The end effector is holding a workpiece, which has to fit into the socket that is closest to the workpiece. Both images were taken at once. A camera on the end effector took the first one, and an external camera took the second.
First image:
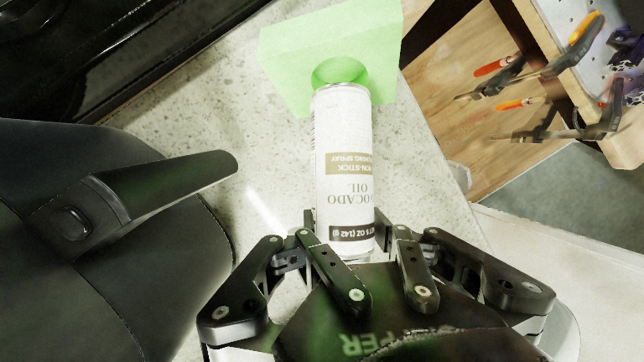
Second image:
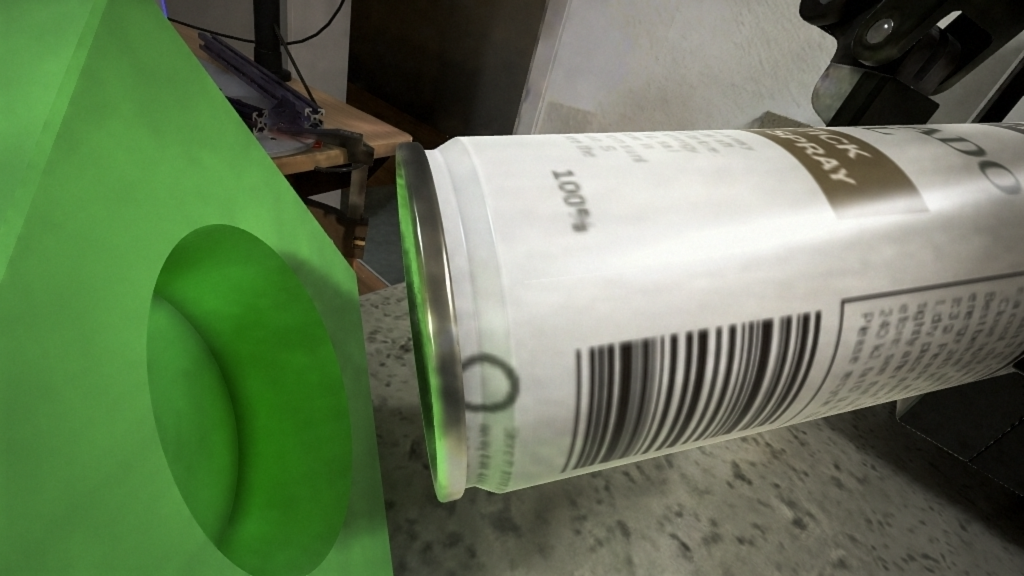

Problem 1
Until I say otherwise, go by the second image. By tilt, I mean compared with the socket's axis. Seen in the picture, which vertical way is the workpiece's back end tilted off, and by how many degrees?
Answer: Down, 9°
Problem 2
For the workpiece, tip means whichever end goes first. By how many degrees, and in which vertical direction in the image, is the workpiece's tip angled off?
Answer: 9° up
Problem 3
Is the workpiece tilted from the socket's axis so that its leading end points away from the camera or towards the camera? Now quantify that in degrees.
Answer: Towards, 12 deg
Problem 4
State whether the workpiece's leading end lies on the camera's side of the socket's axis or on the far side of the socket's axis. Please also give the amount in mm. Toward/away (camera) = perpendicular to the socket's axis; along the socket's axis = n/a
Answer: Camera's side, 4.7 mm
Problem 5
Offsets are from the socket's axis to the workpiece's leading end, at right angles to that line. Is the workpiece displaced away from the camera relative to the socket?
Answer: No
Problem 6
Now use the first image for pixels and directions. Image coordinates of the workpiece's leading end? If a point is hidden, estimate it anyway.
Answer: (339, 98)
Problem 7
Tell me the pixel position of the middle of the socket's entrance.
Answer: (339, 82)
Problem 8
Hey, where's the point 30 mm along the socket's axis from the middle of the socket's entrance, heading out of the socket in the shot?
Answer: (339, 109)
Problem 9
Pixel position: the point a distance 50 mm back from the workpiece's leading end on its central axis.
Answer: (341, 155)
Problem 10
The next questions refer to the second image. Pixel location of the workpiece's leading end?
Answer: (414, 320)
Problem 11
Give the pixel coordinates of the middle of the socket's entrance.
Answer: (282, 388)
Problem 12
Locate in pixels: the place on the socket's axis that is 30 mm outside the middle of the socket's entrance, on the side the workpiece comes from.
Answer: (466, 332)
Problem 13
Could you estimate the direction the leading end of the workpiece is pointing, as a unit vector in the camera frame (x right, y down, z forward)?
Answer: [-0.96, 0.11, -0.26]
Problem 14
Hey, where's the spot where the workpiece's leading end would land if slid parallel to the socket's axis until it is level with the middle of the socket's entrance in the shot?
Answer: (260, 366)
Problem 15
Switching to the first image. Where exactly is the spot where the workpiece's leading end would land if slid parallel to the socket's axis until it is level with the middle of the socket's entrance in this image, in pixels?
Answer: (339, 76)
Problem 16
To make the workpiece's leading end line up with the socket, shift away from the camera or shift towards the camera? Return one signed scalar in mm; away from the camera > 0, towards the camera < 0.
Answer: 6.3
